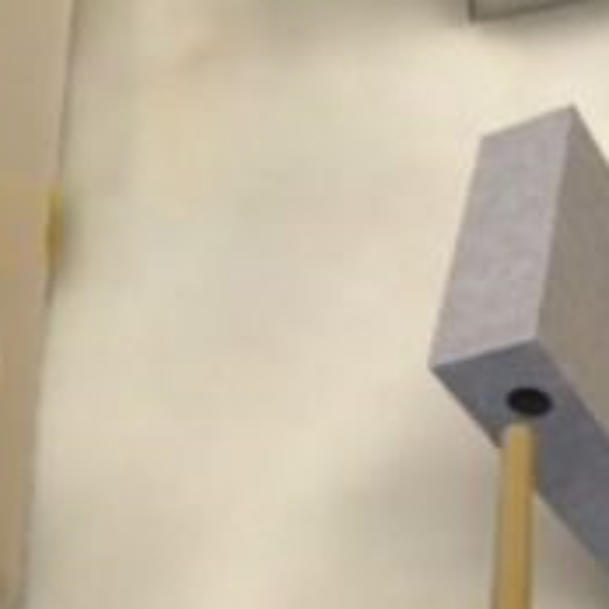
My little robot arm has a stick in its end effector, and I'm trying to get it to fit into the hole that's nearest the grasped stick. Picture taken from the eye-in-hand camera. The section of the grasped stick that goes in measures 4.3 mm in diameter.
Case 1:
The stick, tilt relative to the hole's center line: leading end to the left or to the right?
left
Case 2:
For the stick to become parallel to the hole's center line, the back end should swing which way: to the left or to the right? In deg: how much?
left, 5°
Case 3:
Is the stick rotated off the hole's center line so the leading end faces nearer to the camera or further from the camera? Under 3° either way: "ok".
further
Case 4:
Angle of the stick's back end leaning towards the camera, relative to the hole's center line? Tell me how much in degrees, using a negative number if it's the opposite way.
10
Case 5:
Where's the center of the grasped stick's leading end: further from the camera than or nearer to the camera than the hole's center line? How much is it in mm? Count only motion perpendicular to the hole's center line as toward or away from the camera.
nearer, 3.2 mm
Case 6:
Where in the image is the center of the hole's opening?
(529, 402)
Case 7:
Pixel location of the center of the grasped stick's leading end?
(517, 434)
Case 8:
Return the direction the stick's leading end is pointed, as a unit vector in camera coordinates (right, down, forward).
[-0.01, -0.66, 0.75]
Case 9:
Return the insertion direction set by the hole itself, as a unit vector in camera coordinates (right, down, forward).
[0.10, -0.77, 0.63]
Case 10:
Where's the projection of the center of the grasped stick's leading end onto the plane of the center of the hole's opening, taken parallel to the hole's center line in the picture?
(525, 385)
